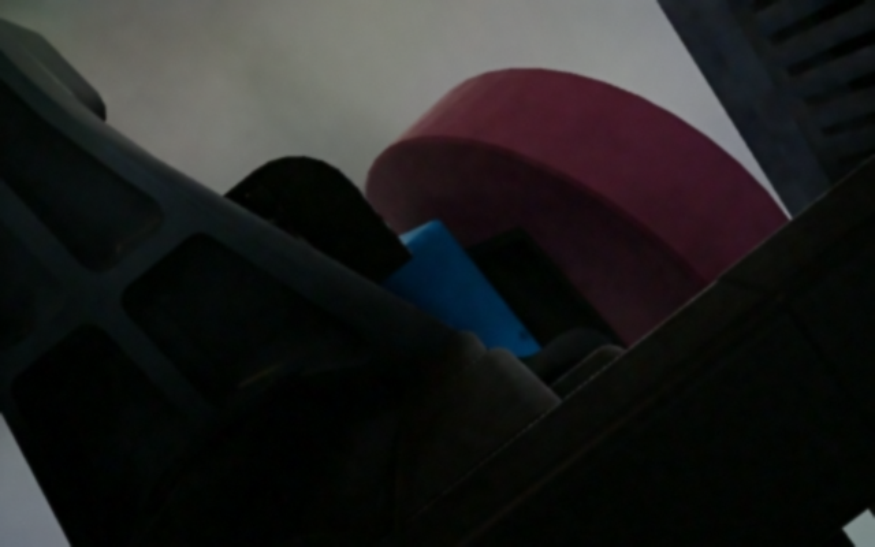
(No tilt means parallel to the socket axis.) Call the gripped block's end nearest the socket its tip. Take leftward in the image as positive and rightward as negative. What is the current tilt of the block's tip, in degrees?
-7°
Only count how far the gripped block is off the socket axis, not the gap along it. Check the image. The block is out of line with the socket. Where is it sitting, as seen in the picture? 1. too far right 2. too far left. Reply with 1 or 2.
2
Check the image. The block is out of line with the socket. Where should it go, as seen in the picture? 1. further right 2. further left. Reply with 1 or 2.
1
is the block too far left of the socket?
yes
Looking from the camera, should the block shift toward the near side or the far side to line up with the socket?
Far side
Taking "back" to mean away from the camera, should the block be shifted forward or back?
back
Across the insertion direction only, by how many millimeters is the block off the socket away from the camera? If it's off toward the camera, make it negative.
-7 mm
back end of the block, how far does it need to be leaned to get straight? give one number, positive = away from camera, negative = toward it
-7°
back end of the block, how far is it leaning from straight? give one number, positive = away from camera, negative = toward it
+7°
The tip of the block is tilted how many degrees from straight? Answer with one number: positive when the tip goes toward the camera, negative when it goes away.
+7°
